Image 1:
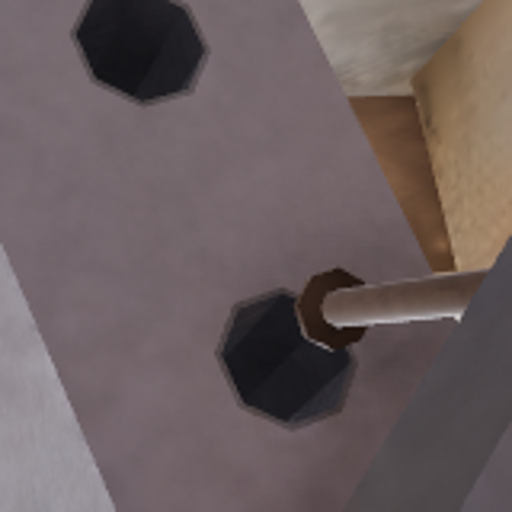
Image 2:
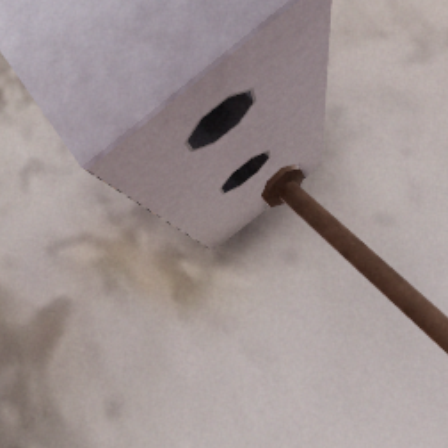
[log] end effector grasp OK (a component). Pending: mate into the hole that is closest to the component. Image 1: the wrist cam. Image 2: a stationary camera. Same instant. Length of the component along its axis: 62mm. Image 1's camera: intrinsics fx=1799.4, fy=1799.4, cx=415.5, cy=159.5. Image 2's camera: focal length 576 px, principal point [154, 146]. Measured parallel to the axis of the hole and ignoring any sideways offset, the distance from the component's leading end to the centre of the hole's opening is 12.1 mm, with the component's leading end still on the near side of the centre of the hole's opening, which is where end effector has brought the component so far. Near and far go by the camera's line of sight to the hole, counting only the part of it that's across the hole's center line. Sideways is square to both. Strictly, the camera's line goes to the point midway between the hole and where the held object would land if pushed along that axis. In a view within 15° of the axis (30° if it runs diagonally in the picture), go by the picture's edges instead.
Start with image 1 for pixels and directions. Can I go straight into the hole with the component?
Not yet. Tilt the component's tail end 3.8° left and 17.8° up in the image, pivoting on its leading end. Then slide it straight in.
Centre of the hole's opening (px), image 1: [287, 357]
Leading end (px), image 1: [331, 309]
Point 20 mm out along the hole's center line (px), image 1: [375, 269]
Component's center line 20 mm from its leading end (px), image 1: [444, 295]
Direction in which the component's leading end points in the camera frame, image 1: [-0.44, 0.12, 0.89]
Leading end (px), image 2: [280, 184]
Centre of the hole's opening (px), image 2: [221, 121]
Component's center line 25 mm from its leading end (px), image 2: [439, 328]
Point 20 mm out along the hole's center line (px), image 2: [316, 234]
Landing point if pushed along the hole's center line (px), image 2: [224, 118]
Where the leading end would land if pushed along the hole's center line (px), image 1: [281, 360]
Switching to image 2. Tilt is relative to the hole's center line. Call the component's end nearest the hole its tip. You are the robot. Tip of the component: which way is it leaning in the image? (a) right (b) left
b
